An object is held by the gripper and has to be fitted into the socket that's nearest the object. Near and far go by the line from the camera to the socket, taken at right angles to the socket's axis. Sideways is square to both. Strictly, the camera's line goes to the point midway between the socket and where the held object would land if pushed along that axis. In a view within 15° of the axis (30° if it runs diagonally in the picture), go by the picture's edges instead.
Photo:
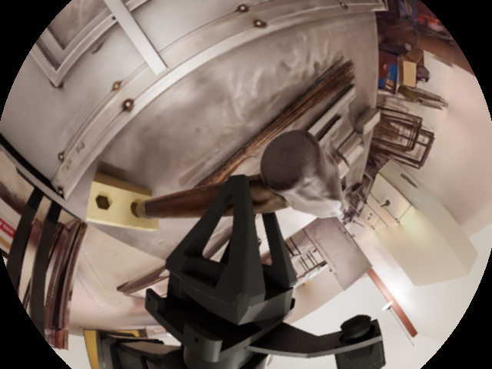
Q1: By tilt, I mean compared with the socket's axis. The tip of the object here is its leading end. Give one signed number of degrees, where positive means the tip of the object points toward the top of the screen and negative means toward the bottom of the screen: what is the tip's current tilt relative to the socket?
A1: 7
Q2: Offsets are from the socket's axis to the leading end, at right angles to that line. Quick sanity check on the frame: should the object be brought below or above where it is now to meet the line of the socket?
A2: Above
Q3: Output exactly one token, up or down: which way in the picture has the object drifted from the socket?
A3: down
